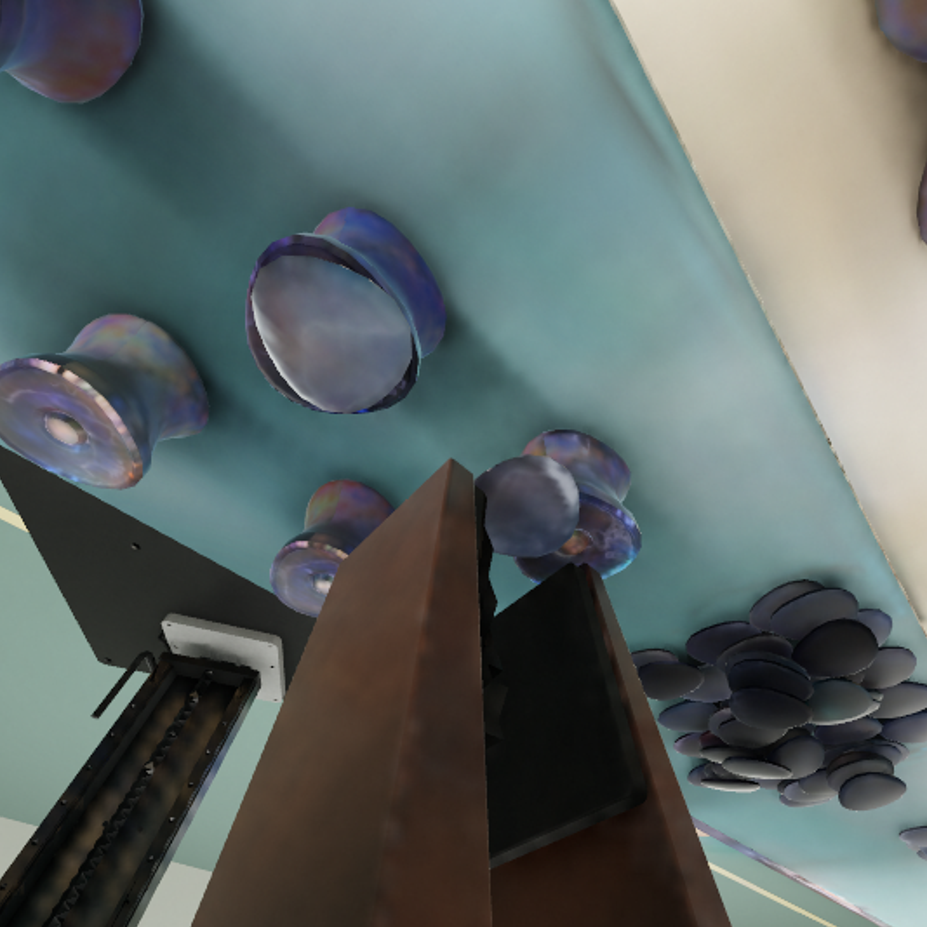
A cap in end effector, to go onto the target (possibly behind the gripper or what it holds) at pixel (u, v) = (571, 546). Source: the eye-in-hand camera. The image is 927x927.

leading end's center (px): (520, 508)
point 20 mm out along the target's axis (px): (574, 641)
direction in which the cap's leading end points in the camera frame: [-0.08, -0.64, 0.77]
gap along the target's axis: 2.5 mm
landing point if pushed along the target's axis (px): (521, 499)
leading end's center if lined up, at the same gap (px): (571, 556)

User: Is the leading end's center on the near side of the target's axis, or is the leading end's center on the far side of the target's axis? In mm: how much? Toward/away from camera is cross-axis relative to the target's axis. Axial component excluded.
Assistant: 10.2 mm to the near side

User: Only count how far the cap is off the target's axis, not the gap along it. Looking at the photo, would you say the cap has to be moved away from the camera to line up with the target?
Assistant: Yes

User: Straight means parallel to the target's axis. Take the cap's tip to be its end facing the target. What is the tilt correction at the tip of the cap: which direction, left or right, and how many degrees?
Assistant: Right, 8.7°

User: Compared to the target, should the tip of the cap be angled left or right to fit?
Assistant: Right.

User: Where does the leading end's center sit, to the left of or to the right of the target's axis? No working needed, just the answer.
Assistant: left
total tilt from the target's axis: 8.7°
